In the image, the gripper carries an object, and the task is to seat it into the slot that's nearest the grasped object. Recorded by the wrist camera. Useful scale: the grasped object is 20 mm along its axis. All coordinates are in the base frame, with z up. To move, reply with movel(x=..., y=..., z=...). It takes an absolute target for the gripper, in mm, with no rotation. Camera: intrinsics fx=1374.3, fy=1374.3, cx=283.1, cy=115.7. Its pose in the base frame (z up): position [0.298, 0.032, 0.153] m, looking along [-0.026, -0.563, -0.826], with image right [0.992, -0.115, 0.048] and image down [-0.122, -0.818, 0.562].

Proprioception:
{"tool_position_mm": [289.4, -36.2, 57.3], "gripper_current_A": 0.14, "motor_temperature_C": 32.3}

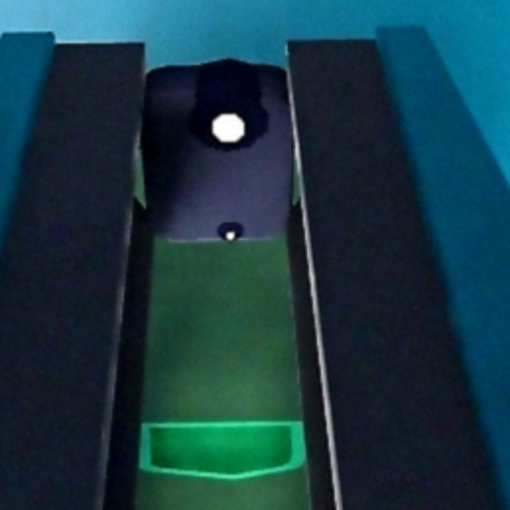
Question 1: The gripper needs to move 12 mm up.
movel(x=289.4, y=-36.2, z=69.3)
